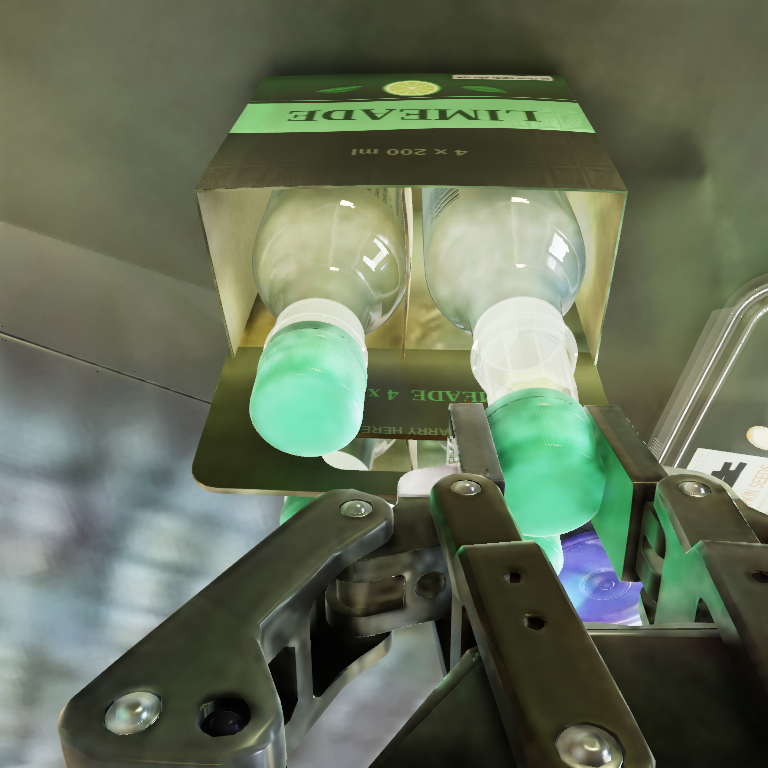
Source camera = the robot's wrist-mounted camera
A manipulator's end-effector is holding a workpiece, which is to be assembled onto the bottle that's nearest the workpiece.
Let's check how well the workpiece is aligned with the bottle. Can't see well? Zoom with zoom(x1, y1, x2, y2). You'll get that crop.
zoom(440, 350, 660, 570)
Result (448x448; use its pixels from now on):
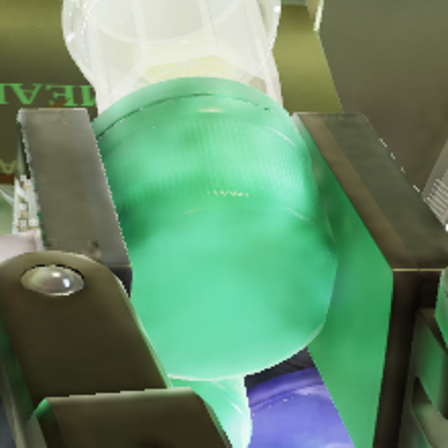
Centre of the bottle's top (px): [192, 120]
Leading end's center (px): [186, 166]
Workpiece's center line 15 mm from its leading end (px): [207, 260]
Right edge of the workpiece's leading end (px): [301, 143]
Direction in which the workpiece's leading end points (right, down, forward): [0.02, -0.59, 0.81]
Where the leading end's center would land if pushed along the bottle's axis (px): [183, 153]
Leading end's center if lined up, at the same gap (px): [194, 132]

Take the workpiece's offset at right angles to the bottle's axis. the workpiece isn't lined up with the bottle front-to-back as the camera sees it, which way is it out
back, away from the camera

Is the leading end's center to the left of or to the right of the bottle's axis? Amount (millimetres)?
1.6 mm left

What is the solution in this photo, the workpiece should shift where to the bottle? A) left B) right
B

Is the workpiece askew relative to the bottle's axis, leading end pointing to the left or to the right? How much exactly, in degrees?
1° left
